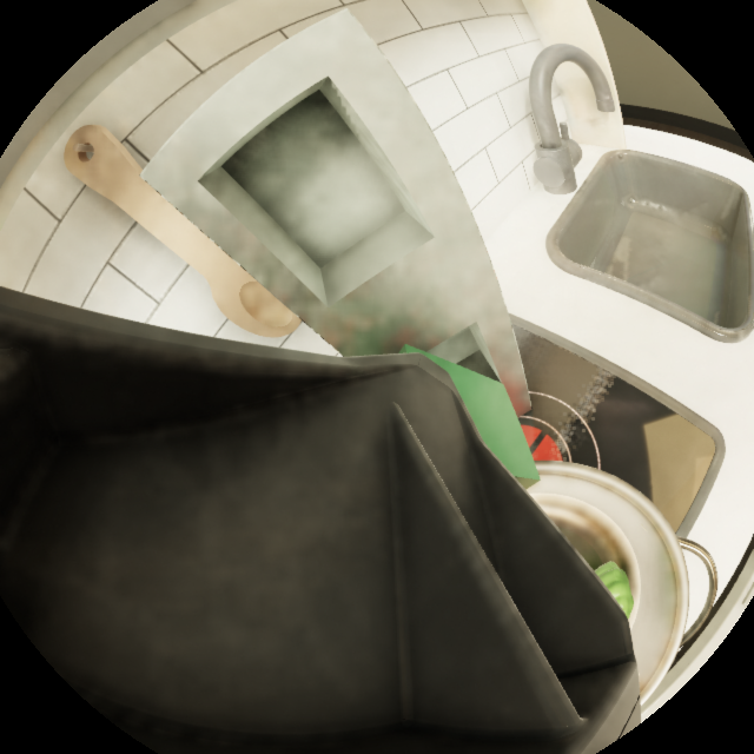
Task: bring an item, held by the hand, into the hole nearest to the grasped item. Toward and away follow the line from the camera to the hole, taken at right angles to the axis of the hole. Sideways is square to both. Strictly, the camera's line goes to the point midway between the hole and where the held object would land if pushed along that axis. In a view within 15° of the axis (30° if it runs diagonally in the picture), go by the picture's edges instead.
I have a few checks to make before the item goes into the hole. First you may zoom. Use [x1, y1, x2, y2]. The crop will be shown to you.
[260, 170, 590, 500]
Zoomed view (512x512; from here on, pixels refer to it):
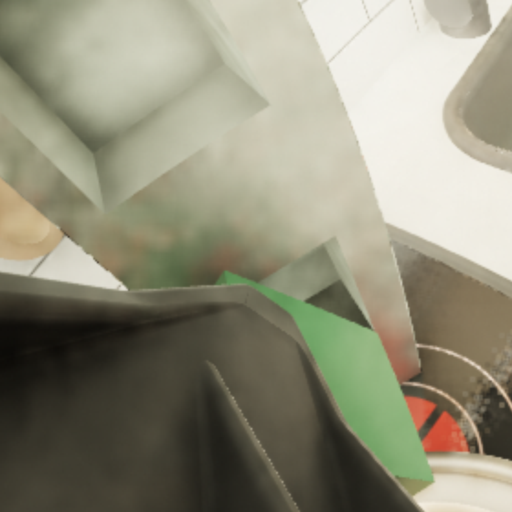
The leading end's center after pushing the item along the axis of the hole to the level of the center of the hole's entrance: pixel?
(259, 318)
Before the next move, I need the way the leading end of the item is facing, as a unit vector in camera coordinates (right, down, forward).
[-0.03, -0.69, 0.73]
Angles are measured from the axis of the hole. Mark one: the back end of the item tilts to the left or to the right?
left
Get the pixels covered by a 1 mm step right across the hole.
4.1
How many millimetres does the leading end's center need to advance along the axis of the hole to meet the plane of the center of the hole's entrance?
8.3 mm
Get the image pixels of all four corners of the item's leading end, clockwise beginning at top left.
(224, 269), (377, 332), (306, 402), (163, 360)
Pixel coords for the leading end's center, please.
(272, 346)
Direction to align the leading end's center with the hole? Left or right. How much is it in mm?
right, 8.4 mm
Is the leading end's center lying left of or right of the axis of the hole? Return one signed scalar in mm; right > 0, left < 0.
-8.4
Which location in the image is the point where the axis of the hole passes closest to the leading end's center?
(317, 351)
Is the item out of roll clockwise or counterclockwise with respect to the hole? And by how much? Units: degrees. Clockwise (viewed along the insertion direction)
counterclockwise, 32 degrees
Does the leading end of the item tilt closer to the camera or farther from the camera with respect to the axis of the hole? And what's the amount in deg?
farther, 10 degrees
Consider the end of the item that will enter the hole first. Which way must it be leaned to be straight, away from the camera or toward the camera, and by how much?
Toward the camera, 10°
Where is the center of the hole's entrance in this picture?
(303, 325)
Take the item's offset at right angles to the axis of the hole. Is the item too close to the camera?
Yes.
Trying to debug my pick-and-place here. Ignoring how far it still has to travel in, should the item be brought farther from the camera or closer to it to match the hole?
Farther
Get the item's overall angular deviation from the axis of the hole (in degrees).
13 degrees
